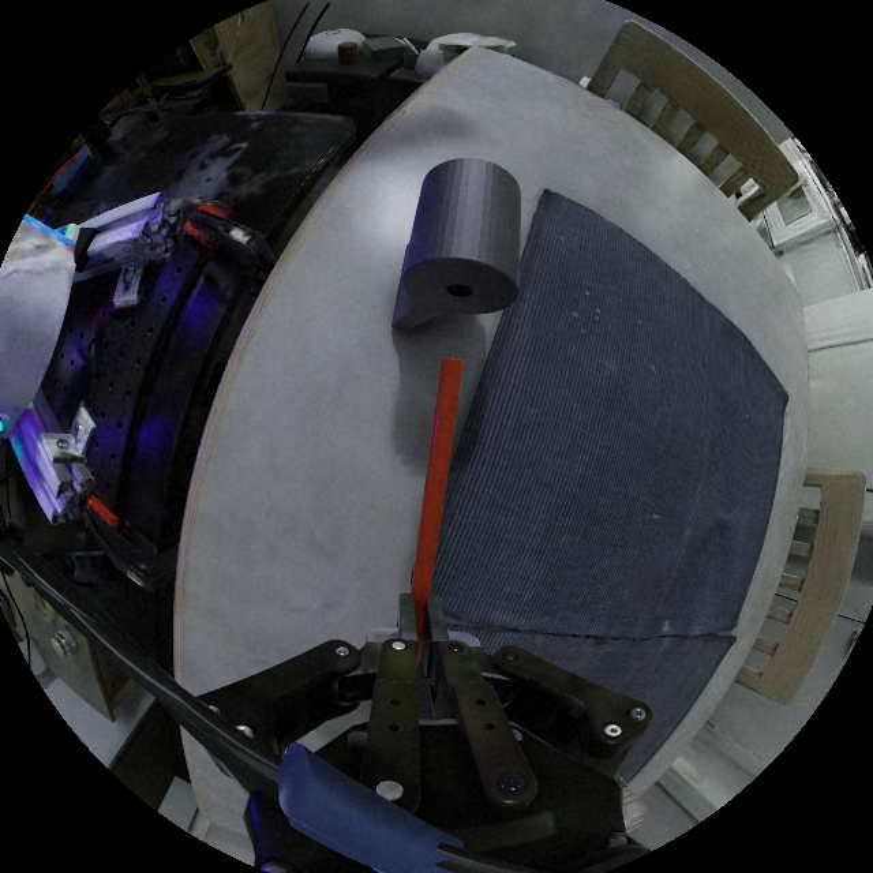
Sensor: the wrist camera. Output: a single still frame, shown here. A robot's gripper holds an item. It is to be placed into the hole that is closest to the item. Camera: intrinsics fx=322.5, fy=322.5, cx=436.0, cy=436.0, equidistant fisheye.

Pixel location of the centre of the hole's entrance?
(459, 290)

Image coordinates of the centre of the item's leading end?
(452, 359)

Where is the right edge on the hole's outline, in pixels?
(473, 292)

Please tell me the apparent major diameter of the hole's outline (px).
27 px

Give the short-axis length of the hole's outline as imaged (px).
12 px

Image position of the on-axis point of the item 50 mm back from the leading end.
(435, 485)

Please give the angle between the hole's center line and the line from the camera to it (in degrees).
62 deg

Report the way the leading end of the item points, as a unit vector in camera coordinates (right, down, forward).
[0.13, -0.98, -0.12]

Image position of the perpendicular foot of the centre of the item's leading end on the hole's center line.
(451, 360)

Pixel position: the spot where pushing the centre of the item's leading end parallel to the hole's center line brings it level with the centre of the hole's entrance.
(461, 288)

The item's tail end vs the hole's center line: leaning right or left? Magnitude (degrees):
Left, 1 deg

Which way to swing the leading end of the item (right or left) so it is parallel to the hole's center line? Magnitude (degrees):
Left, 1 deg

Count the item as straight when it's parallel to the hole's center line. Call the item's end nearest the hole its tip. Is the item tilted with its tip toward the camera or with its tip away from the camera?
It's tilted 9° with its tip toward the camera.

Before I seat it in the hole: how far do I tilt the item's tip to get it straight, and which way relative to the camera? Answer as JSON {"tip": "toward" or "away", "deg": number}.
{"tip": "away", "deg": 9}

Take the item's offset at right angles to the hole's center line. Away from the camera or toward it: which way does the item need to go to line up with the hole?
away

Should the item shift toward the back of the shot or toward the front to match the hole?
Toward the back

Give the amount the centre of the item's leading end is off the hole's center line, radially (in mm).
2.5 mm
